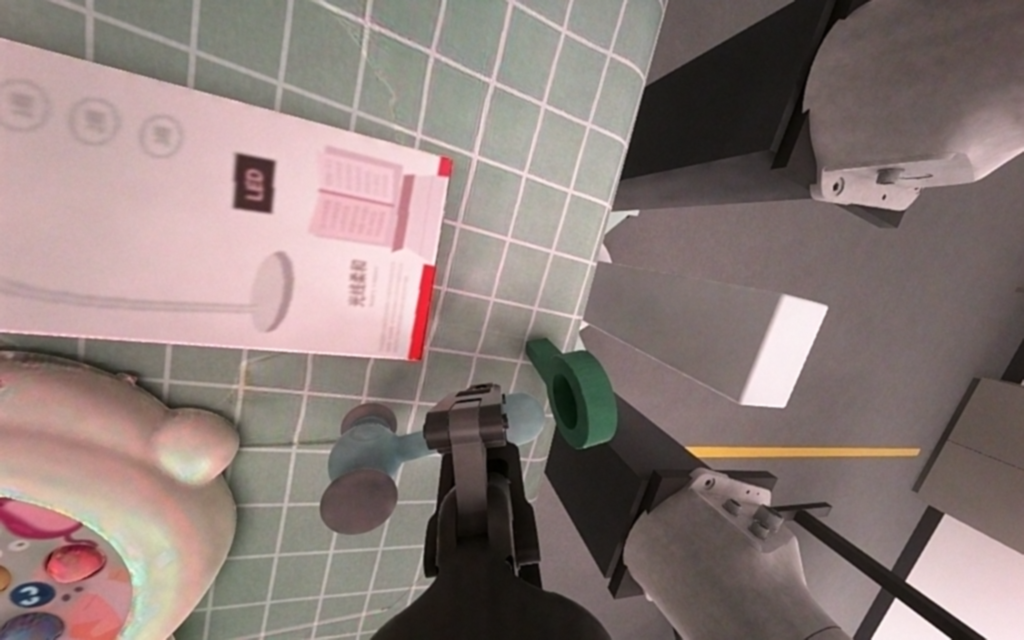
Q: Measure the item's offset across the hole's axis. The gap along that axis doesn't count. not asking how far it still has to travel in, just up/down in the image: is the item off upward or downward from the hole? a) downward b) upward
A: a

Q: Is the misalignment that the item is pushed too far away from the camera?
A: Yes

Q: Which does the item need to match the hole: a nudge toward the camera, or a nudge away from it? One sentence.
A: It needs a nudge toward the camera.

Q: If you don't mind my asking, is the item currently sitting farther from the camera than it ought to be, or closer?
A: farther
